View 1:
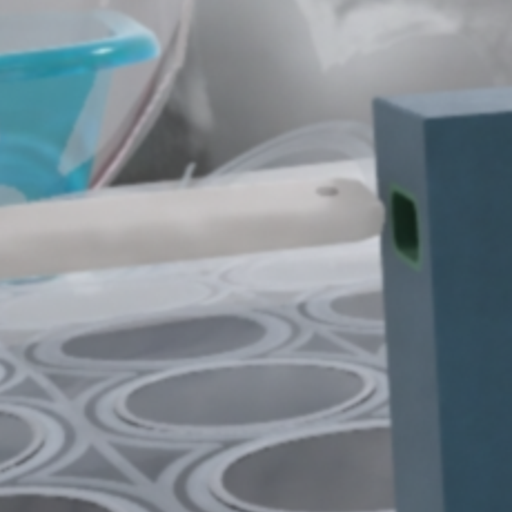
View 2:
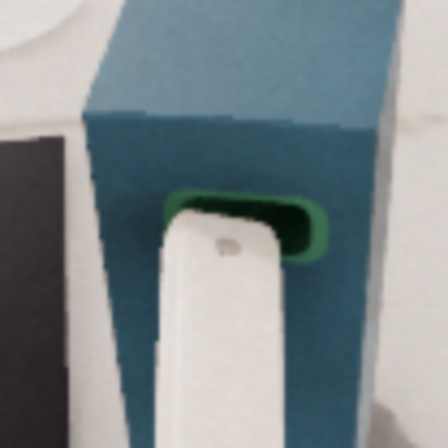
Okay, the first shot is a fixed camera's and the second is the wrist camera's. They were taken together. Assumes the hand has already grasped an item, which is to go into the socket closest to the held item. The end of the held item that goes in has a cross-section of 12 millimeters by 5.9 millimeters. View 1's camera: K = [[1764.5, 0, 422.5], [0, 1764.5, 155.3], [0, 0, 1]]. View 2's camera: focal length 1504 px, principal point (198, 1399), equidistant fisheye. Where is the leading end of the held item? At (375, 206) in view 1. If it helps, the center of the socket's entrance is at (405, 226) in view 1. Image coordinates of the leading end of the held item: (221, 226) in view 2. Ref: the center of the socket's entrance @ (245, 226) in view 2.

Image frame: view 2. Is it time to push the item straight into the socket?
No. Swing the item's rear end 8° left and 3° to the far side, pivoting on its leading end. Roll it 15° counterclockwise, as seen from its rear end. Move the item 2.5 mm right and 2.3 mm to the far side. Then push it straight in.
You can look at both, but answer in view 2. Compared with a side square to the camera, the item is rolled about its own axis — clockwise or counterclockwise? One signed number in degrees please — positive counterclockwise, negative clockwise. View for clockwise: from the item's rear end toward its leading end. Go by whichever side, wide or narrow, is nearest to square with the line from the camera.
-13
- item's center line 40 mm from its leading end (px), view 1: (78, 235)
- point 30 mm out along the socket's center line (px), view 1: (180, 247)
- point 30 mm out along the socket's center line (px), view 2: (201, 408)
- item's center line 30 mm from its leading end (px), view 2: (219, 412)
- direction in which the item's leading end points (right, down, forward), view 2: [0.01, -1.00, 0.09]
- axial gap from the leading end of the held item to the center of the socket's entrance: 3.5 mm
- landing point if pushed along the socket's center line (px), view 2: (226, 207)
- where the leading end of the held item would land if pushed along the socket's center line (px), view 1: (400, 204)
